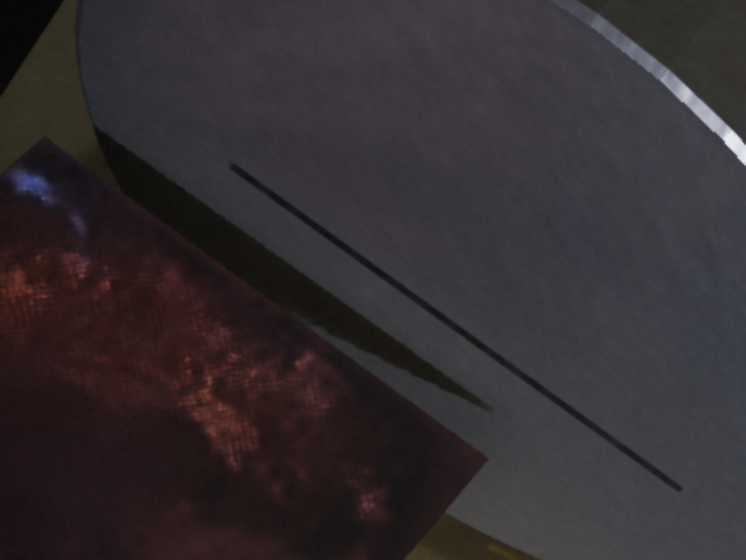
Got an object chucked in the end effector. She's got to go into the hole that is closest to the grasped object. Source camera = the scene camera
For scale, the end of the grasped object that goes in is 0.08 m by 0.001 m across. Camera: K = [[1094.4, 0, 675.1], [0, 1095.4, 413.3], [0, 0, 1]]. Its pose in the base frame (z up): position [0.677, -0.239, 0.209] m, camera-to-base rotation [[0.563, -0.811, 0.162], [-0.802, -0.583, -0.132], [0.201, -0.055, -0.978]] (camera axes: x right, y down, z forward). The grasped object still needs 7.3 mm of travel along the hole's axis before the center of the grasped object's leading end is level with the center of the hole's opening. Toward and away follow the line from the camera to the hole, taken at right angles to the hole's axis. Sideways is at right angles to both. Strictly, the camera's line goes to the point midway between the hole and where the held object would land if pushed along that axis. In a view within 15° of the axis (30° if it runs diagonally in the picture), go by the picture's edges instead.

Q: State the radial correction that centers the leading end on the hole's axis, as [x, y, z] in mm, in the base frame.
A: [5.2, -25.9, 12.4]
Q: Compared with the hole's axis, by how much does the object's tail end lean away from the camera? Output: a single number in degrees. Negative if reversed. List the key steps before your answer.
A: Leading end at [273, 302]
30 mm back along its center line: [132, 448]
If it were straight, that would be at [135, 449]
The difference has a component of 0.8 px farther from the camera
At about 2.01 px/mm, that's 0.8 / 2.01 = 0.4 mm
Its tail end leans asin(0.4 / 30) = 1° that way, so its leading end points closer to the camera
Answer: 1
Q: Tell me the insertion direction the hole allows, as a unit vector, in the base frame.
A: [0.92, 0.00, -0.39]
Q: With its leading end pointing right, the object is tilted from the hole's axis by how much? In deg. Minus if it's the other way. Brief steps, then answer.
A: Leading end at [273, 302]
30 mm back along its center line: [132, 448]
If it were straight, that would be at [135, 449]
The difference has a component of 2.8 px left
At about 7.75 px/mm, that's 2.8 / 7.75 = 0.4 mm
Its tail end leans asin(0.4 / 30) = 1° that way, so its leading end points right
Answer: 1
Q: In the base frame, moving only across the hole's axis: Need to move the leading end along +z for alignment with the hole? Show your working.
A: Move right ≈ 23.5 mm, along [-0.06, -0.99, -0.14]
Move farther from the camera ≈ -17.3 mm, along [-0.39, 0.16, -0.91]
z: 23.5 × -0.14 + -17.3 × -0.91 = 12.5 mm
Answer: yes
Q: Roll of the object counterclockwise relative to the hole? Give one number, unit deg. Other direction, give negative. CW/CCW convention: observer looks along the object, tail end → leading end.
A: 0
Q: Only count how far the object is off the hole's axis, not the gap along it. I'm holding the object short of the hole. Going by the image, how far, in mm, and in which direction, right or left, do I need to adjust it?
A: 23.5 mm, right
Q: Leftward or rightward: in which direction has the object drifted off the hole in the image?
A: Leftward
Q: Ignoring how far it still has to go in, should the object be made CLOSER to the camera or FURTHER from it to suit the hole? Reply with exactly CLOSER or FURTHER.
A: CLOSER
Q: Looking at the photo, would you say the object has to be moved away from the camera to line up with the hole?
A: No
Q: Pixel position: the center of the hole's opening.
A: [462, 332]
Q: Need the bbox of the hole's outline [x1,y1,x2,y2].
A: [228, 166, 683, 489]
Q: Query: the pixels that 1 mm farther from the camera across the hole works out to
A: 3.4
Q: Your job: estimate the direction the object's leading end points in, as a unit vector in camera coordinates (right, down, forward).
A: [0.45, -0.72, 0.52]
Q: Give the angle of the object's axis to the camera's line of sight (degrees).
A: 66 degrees
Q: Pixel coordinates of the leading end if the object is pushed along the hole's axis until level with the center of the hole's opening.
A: [303, 270]
